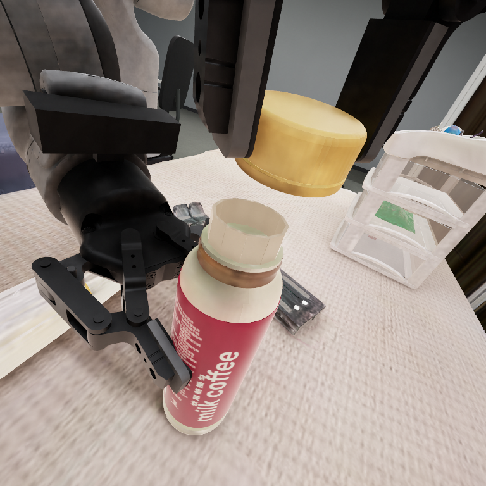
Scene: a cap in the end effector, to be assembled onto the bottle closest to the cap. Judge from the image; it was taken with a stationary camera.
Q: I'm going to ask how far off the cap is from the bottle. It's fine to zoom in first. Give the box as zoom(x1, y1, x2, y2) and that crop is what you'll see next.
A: zoom(190, 80, 460, 350)
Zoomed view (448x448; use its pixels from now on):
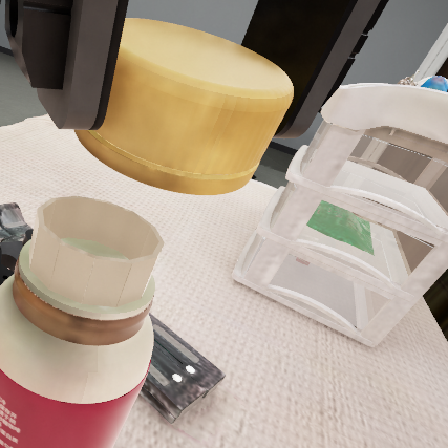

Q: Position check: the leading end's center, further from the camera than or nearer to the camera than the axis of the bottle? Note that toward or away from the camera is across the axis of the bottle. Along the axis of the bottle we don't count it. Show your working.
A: Leading end at [163, 141], bottle at [101, 225]
Gap along the axis ≈ 25.3 mm
Pushed straight on, it lands at [128, 239]
Its miss has a component of 5.5 px nearer to the camera
Scale that way ≈ 1.76 px/mm
Offset = 5.5 / 1.76 = 3.1 mm
Answer: Nearer

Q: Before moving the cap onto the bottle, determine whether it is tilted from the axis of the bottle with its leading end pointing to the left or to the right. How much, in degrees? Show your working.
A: Leading end at [163, 141]
10 mm back along its center line: [179, 95]
If it were straight, that would be at [180, 93]
The difference has a component of 0.2 px to the left
At about 4.97 px/mm, that's 0.2 / 4.97 = 0.0 mm
Its rear end leans asin(0.0 / 10) = 0° that way
Answer: 0 degrees

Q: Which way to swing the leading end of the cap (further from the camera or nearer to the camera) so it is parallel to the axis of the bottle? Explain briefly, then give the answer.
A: If it were straight, the cap would be seen about 77° from end-on
It's seen about 66° from end-on
Its rear end leans 77 - 66 = 11° nearer to the camera, so its leading end points further from the camera
Answer: Nearer
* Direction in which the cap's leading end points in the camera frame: [-0.20, 0.69, 0.69]
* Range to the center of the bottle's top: 10.3 cm
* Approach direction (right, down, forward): [-0.24, 0.80, 0.54]
